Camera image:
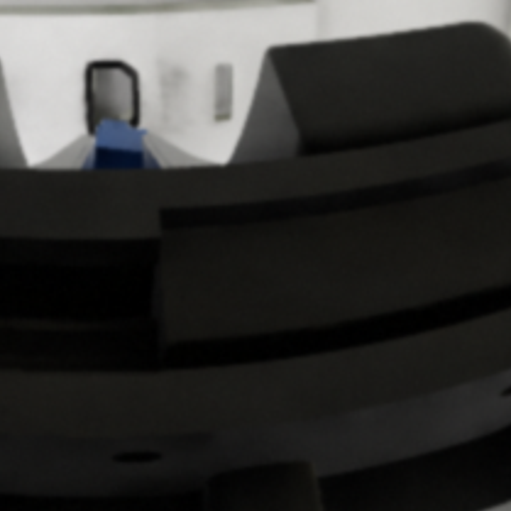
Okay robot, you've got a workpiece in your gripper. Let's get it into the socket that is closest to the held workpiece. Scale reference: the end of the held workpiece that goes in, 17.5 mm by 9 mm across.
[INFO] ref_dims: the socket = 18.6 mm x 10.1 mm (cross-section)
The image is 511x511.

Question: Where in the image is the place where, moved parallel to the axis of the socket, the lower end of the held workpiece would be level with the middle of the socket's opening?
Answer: (115, 122)
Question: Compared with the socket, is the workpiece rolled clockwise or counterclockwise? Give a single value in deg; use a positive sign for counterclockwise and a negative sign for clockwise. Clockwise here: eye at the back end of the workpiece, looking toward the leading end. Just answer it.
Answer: -8.6
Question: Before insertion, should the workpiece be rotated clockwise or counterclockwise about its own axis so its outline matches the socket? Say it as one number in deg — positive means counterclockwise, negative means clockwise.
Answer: 8.6
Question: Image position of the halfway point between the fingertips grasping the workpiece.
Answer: (114, 148)
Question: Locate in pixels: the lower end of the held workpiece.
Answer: (115, 151)
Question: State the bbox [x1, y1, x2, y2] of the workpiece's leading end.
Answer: [93, 117, 137, 182]
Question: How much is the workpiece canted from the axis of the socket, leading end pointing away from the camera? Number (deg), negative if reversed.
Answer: 7.5
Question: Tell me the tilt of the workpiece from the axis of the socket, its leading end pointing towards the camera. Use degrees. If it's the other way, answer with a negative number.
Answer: -7.5
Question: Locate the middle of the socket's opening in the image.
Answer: (113, 99)
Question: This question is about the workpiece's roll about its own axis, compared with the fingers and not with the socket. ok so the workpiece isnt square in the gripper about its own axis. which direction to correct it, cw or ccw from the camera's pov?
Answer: ccw
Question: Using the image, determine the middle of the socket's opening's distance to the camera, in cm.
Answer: 19.5 cm
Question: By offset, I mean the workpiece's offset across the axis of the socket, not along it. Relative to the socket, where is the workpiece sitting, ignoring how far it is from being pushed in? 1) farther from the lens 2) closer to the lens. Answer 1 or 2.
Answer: 1
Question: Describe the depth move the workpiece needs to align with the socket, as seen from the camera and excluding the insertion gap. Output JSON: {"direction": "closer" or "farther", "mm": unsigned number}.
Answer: {"direction": "closer", "mm": 7}
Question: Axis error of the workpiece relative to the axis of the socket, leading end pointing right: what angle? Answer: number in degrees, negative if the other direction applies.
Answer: -0.4
